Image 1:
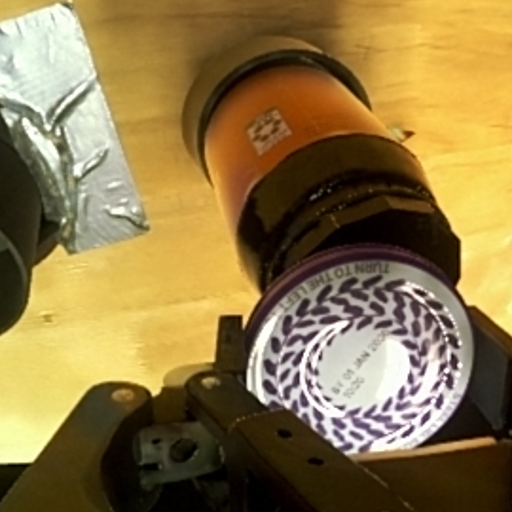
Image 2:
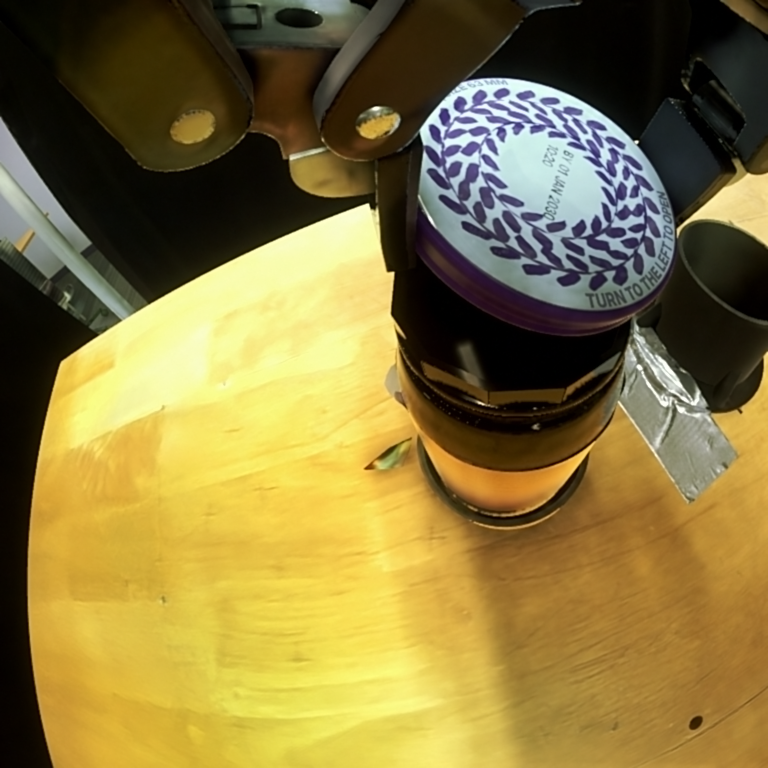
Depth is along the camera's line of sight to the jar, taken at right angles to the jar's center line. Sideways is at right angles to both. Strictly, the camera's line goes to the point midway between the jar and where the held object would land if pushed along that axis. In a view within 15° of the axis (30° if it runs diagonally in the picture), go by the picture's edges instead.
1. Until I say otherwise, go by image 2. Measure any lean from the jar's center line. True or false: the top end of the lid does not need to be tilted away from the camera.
False
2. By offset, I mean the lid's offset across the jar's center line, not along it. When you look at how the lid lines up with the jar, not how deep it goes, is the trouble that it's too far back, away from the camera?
Yes
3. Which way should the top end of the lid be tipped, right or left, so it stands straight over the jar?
It should be tipped left.
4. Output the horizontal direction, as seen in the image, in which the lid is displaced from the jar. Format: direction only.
right
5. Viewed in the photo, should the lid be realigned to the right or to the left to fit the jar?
Left
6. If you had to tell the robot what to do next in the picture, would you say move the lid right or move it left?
I'd say move it left.
